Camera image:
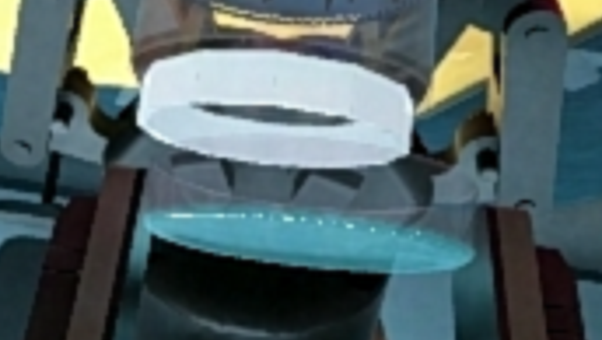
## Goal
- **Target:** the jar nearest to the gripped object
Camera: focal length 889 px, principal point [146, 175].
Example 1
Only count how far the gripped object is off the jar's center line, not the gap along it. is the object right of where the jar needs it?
yes
